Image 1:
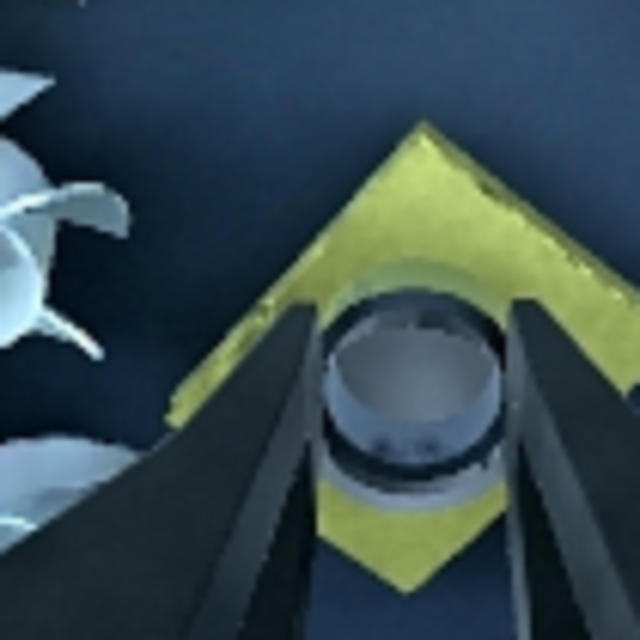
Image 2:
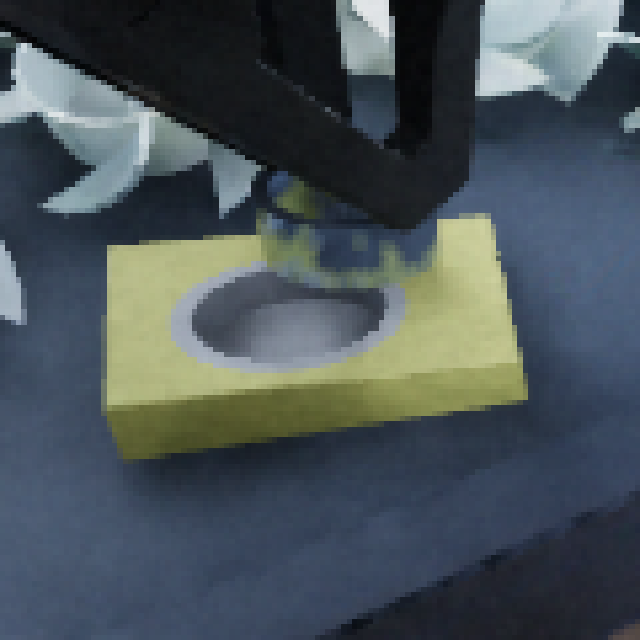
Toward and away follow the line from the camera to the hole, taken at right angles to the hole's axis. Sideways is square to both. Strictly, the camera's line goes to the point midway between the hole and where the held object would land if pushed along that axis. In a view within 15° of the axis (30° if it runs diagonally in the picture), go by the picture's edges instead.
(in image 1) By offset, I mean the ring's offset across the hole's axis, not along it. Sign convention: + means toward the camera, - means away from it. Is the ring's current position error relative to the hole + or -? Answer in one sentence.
The error is +.
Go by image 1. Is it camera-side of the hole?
Yes.
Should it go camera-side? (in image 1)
No.
